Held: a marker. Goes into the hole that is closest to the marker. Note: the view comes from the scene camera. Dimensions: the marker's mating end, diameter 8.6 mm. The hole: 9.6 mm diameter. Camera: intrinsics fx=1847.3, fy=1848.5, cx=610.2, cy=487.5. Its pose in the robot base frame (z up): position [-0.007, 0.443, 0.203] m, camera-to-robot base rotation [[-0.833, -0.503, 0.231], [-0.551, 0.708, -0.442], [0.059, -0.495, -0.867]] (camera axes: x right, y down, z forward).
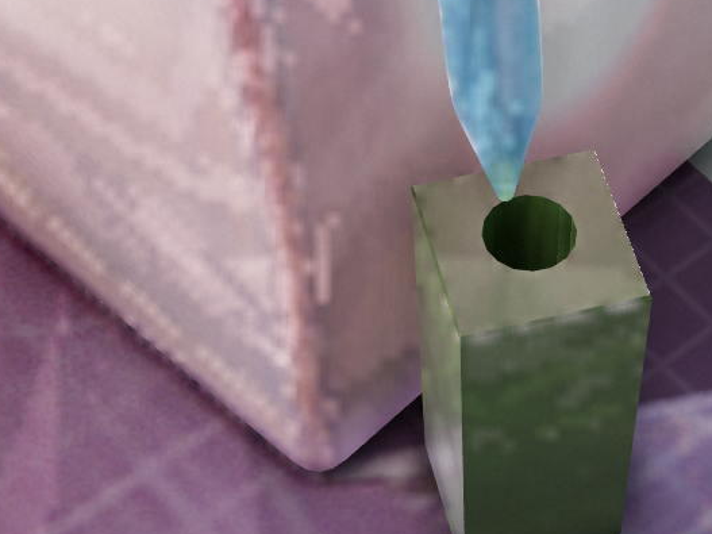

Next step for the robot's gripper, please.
Swing the marker's tail end 4° right, pivoting on its bottom. Move the marker 3 mm right and 1 mm closer to the camera. Then slide it straight in.

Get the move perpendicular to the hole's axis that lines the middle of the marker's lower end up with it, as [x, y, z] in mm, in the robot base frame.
[-2.5, -0.8, 0.0]

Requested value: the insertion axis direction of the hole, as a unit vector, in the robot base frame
[0.00, 0.00, -1.00]

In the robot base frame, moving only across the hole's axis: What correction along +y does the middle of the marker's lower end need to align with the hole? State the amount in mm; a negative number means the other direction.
-1

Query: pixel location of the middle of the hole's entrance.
[529, 232]

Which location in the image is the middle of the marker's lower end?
[505, 195]

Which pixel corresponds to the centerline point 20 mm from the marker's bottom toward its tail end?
[493, 52]

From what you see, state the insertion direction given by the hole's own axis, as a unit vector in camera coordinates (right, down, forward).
[-0.06, 0.50, 0.87]

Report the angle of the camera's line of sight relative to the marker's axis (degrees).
40°

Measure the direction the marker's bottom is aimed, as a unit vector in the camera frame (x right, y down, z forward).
[0.01, 0.51, 0.86]

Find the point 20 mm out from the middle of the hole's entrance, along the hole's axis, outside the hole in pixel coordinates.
[533, 99]

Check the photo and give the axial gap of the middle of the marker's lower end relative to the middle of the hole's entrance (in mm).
5 mm

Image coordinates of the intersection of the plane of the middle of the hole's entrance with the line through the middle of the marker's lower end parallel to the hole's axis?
[505, 226]

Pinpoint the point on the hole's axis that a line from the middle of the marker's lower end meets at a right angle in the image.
[530, 201]

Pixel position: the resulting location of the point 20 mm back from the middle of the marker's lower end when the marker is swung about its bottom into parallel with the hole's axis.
[507, 55]

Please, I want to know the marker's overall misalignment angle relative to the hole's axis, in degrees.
4°

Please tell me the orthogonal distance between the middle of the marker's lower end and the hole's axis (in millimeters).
3 mm
